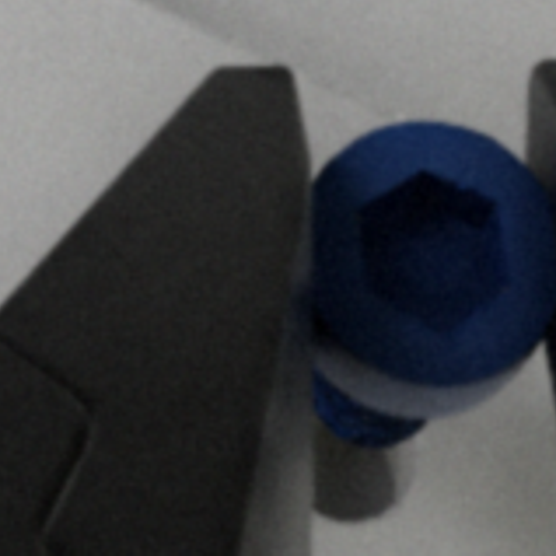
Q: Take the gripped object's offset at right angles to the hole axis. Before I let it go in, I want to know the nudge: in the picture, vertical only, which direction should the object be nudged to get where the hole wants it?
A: Down

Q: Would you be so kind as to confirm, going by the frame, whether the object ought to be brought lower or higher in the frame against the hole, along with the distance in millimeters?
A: Lower, 0.7 mm

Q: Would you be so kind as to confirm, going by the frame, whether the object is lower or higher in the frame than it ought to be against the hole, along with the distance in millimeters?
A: Higher, 0.7 mm
